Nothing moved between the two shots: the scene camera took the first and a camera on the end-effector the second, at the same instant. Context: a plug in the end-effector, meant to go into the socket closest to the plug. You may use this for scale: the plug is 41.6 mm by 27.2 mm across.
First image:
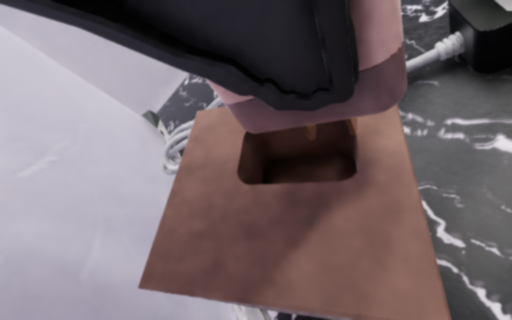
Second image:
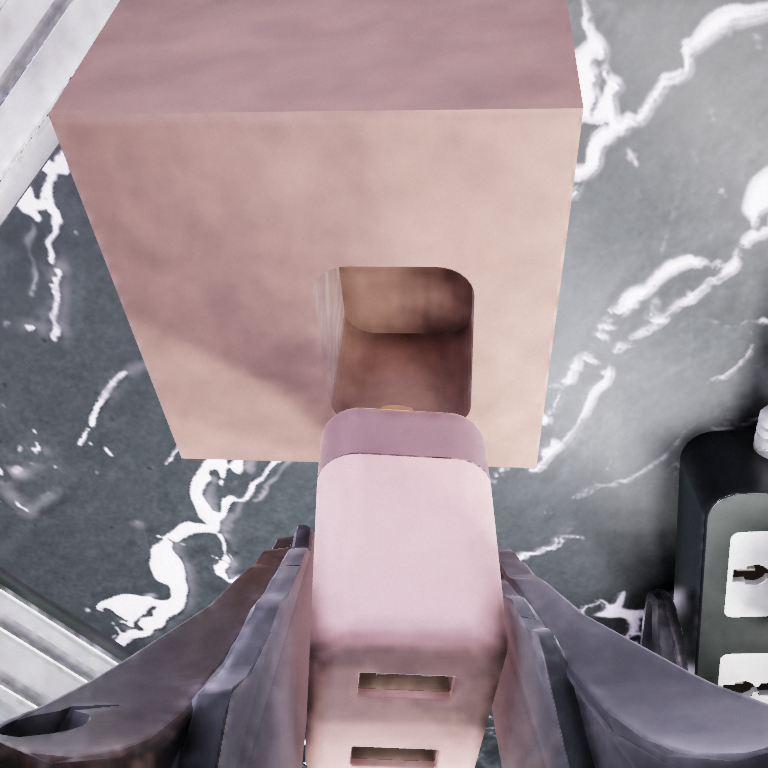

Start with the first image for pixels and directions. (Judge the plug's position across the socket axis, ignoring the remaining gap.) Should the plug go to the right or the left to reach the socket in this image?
The left
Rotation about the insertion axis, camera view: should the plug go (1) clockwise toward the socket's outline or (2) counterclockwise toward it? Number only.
2
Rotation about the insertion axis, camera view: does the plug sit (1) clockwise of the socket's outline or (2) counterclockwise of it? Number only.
1
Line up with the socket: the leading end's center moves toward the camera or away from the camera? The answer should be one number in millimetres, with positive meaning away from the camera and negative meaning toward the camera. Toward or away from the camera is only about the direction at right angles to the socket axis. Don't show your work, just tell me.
3
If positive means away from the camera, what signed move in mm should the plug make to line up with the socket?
+3 mm
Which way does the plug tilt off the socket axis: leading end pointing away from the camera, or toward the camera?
Toward
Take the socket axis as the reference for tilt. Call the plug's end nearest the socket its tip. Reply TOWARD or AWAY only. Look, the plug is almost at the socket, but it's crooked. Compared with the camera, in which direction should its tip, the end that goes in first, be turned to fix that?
AWAY
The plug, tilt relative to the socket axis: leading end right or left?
Right
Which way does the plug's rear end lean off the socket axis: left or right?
Left
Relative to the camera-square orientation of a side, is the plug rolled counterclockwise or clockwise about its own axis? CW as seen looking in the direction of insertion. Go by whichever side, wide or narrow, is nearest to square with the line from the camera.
Clockwise
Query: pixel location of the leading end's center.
(333, 132)
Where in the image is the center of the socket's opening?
(294, 148)
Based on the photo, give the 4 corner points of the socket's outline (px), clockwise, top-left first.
(245, 125), (353, 110), (362, 179), (234, 185)
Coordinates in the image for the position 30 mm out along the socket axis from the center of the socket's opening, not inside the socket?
(270, 84)
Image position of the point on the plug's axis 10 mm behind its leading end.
(324, 109)
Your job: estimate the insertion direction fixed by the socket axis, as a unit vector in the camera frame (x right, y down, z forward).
[0.33, 0.53, 0.78]
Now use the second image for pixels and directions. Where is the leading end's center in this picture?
(393, 432)
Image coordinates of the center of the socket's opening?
(396, 354)
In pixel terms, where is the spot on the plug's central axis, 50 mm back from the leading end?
(398, 655)
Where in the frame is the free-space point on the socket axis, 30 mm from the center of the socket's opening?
(385, 486)
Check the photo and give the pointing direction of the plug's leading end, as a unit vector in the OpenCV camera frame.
[0.00, -0.61, 0.79]
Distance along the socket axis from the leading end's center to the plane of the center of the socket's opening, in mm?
8 mm
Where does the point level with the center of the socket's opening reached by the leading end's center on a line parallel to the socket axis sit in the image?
(396, 403)
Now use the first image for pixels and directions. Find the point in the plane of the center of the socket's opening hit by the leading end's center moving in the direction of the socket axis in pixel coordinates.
(335, 146)
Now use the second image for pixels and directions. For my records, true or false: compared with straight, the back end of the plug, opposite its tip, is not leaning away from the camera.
True
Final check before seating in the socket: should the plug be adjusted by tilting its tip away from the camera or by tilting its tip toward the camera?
It should be adjusted by tilting its tip 11° toward the camera.
